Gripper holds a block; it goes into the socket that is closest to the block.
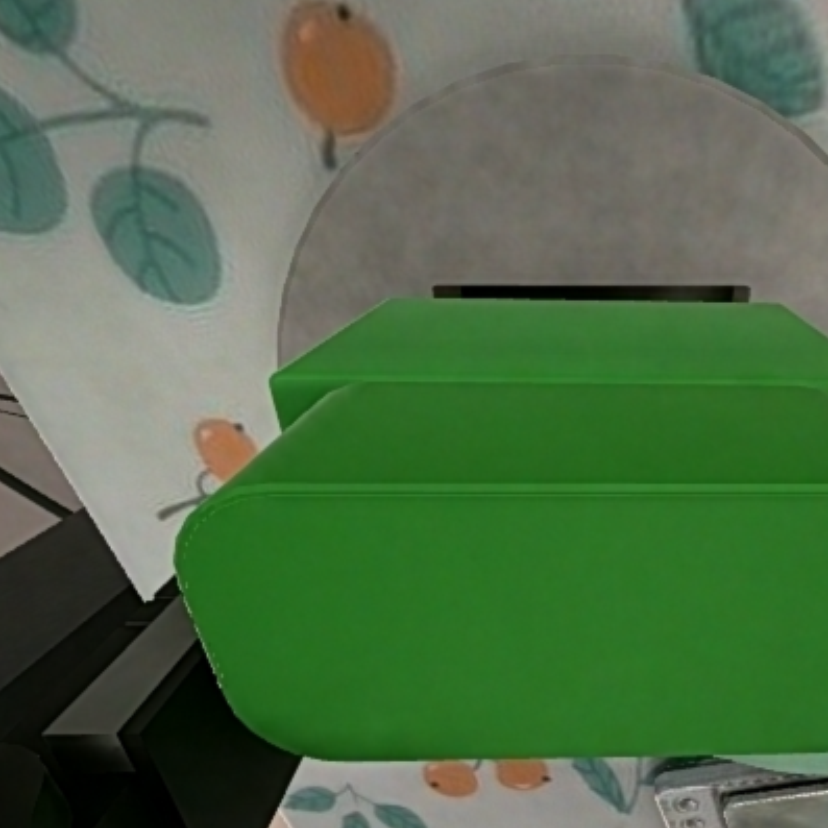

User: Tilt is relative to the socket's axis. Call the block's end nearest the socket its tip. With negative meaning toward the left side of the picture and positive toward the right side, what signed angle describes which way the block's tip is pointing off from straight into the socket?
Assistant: -4°

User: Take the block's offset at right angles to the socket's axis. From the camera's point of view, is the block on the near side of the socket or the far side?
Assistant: The near side.
